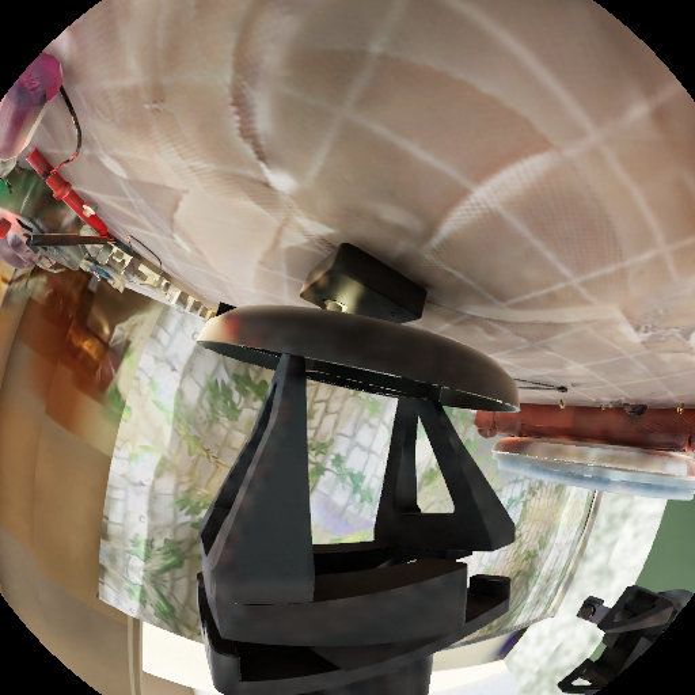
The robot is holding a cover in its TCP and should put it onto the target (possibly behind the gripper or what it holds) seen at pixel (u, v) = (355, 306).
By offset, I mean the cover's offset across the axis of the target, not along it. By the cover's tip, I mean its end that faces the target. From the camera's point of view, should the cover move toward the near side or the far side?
Toward the far side.
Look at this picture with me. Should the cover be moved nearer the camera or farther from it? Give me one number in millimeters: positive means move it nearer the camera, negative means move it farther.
-8.4 mm
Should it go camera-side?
No.
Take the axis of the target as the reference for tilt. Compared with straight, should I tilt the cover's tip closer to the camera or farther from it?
Farther from the camera.
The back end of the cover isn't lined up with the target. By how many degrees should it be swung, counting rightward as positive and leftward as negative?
-6°
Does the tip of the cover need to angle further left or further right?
Further right
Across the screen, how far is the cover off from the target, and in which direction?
6.8 mm to the right
